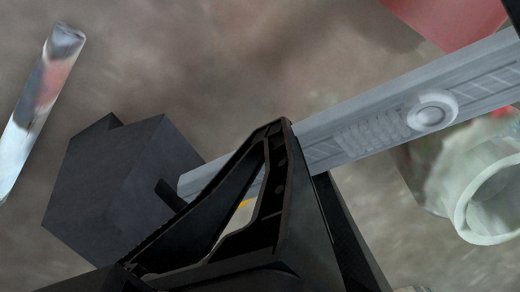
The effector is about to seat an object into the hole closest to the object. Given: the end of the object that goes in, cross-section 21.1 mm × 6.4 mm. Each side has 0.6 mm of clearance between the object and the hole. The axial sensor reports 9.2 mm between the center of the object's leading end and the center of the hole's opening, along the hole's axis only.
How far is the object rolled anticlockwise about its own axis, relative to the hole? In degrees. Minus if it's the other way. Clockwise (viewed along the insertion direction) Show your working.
Across its leading end, its midline runs from [175, 188] to [201, 206]
Matched to the hole, that would run from [176, 186] to [200, 207]
So it's rolled about 5° anticlockwise
=> 5
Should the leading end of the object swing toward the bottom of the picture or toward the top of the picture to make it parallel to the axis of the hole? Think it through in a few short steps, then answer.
Leading end at [188, 197]
50 mm back along its center line: [287, 158]
If it were straight, that would be at [295, 179]
The difference has a component of 22.8 px toward the top of the picture
At about 2.87 px/mm, that's 22.8 / 2.87 = 7.9 mm
Its back end leans asin(7.9 / 50) = 9° that way, so its leading end points toward the bottom of the picture
=> Up
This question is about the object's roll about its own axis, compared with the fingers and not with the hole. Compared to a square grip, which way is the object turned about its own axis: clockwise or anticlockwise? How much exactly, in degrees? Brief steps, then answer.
Across its leading end, its midline runs from [175, 188] to [201, 206]
Square in the fingers, that would run from [176, 186] to [200, 207]
So it's rolled about 5° anticlockwise
=> 5 degrees anticlockwise
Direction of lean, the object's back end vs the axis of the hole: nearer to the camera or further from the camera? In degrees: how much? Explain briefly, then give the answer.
If it were straight, the object would be seen about 48° from end-on
It's seen about 47° from end-on
Its back end leans 48 - 47 = 1° nearer to the camera, so its leading end points further from the camera
=> 1 degree nearer
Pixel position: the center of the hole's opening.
[173, 200]
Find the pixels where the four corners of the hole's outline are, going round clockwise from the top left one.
[160, 176], [191, 209], [185, 223], [153, 190]
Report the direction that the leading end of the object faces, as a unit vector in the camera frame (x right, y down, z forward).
[-0.77, 0.34, 0.53]
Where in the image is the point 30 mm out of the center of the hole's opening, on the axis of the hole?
[230, 191]
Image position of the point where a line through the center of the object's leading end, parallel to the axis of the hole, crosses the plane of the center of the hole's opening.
[172, 200]
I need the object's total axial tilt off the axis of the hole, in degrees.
9
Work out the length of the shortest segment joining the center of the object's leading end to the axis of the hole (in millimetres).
0.6
